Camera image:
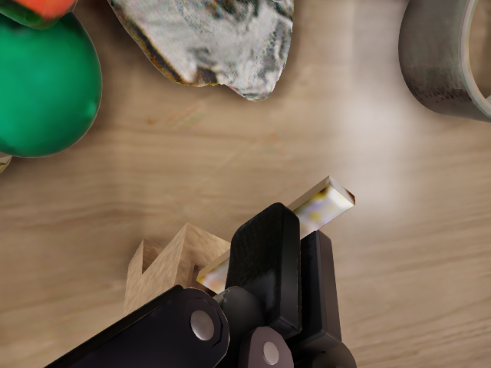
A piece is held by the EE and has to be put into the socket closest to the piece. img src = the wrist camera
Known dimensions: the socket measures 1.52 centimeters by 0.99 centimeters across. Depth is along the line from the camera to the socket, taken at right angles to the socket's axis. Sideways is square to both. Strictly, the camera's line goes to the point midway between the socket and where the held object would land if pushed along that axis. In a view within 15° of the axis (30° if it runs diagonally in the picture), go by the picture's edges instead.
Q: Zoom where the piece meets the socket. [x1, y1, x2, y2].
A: [140, 248, 260, 368]
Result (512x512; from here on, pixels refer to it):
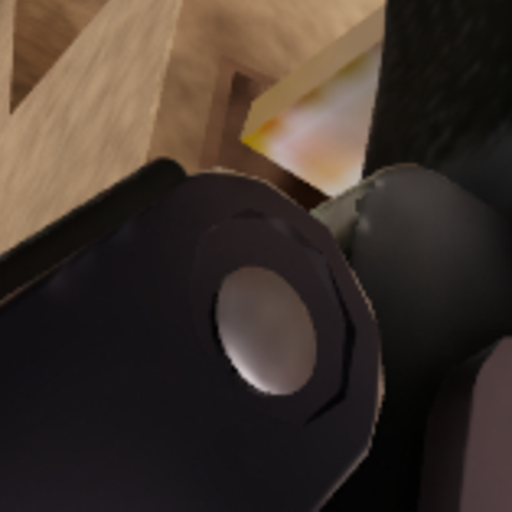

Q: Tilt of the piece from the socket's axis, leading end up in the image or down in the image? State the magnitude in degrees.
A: Up, 6°

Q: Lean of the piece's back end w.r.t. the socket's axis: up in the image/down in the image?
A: Down

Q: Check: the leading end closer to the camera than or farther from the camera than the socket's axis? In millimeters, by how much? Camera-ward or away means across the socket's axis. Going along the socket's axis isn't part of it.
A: Closer, 5 mm

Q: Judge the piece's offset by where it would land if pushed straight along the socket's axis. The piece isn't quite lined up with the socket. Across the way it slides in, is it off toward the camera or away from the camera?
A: toward

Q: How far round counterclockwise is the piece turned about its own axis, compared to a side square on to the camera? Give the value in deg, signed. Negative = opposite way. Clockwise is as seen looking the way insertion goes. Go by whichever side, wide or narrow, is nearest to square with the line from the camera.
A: 28

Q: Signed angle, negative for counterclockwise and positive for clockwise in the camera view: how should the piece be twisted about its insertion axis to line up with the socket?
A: -9°

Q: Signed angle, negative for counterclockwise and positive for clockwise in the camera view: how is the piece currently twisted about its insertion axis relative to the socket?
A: 9°

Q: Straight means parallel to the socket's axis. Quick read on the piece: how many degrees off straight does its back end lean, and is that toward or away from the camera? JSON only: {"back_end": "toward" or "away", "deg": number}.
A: {"back_end": "away", "deg": 4}

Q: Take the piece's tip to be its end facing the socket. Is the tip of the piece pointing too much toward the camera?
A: Yes
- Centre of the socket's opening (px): [306, 155]
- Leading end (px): [291, 154]
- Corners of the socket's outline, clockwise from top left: [234, 70], [389, 141], [379, 241], [215, 170]
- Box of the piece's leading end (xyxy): [238, 101, 342, 208]
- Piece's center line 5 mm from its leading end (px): [331, 126]
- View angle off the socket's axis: 43°
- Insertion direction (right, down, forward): [-0.56, 0.61, 0.56]
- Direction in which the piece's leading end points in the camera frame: [-0.65, 0.56, 0.51]
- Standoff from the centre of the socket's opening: 4 mm
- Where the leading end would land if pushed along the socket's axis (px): [268, 176]
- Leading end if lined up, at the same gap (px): [329, 133]
